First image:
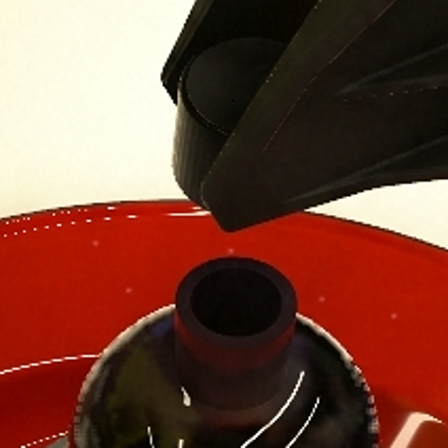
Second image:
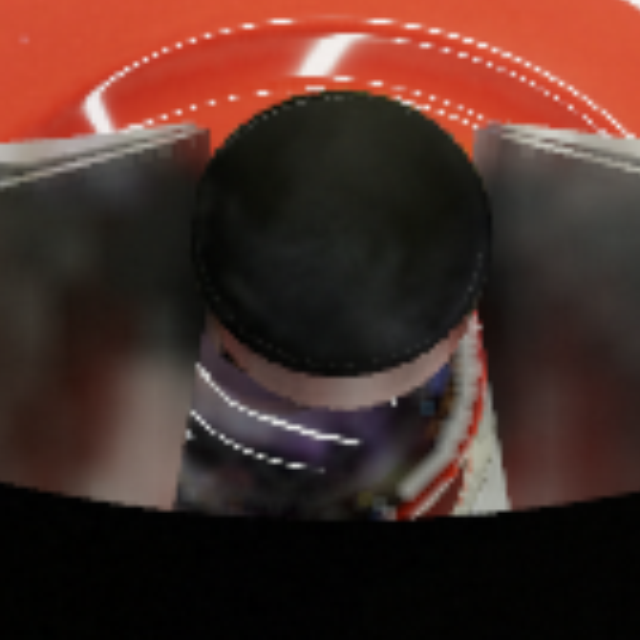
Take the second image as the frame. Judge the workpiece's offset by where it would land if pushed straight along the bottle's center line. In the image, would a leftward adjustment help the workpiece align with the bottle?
Yes
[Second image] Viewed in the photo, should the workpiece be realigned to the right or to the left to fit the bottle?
Left
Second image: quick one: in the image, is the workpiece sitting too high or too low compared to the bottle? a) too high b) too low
b
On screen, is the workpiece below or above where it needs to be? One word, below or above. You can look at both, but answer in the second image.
below
